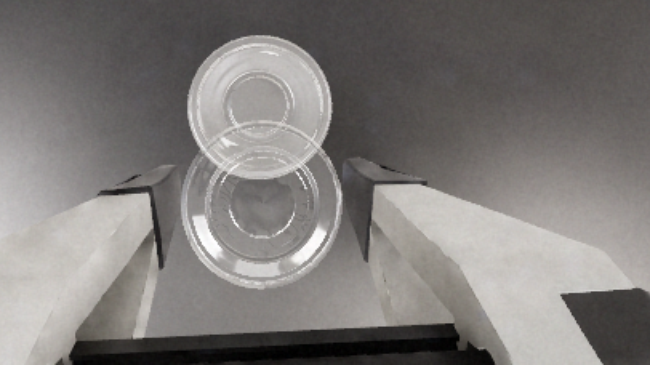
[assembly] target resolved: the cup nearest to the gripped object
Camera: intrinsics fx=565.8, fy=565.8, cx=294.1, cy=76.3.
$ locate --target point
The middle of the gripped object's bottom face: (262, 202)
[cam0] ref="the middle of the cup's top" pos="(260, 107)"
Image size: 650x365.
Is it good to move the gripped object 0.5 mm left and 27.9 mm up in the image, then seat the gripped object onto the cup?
Not yet. Swing the gripped object's rear end 8° down in the image, pivoting on its leading end. Then make that move, and guide it straight on.
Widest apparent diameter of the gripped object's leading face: 168 px
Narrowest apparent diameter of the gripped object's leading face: 161 px
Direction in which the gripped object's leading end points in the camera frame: [-0.06, 0.18, 0.98]
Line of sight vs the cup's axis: 1°
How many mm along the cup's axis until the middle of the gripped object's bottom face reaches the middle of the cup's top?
Unclear from nearly end-on: roughly 0 to 10 mm. A side view would help.
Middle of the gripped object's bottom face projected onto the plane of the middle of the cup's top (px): (261, 199)
